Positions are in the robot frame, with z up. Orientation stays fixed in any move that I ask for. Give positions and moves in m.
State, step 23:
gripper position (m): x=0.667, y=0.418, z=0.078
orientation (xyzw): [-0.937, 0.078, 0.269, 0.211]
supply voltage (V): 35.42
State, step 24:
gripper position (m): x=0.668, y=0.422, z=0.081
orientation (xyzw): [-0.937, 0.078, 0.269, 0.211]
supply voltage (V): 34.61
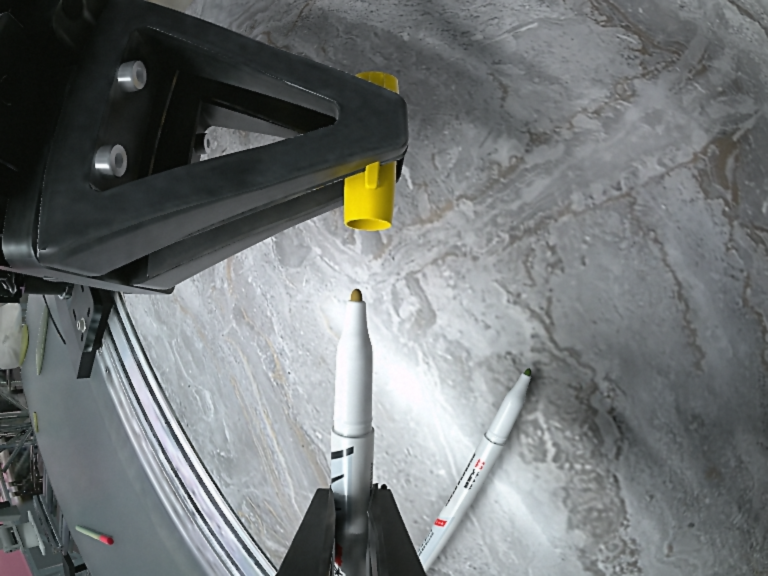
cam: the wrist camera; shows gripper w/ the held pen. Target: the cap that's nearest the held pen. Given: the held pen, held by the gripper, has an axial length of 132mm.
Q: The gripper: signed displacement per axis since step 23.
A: x=0.001, y=0.004, z=0.003

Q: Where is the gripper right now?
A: x=0.668, y=0.422, z=0.081
